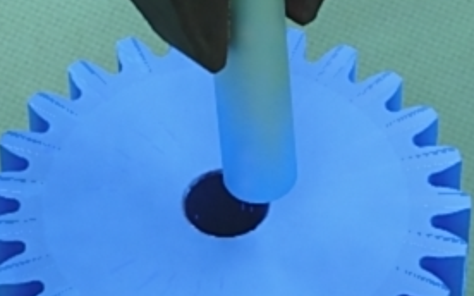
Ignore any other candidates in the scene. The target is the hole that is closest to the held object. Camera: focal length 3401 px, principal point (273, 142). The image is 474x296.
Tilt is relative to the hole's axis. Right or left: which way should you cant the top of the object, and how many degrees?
Right, 3 degrees
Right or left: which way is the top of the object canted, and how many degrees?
Left, 3 degrees
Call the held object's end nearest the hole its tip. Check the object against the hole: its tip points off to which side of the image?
Right
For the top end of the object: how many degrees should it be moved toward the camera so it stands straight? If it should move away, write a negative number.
+3°
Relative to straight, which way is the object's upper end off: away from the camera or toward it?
Its upper end is off away from the camera.
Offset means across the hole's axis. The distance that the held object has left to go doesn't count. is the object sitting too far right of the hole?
yes
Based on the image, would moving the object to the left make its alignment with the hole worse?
No
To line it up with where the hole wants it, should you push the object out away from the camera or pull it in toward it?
Push out
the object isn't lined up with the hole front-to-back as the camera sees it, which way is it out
forward, toward the camera
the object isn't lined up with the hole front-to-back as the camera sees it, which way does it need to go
back, away from the camera
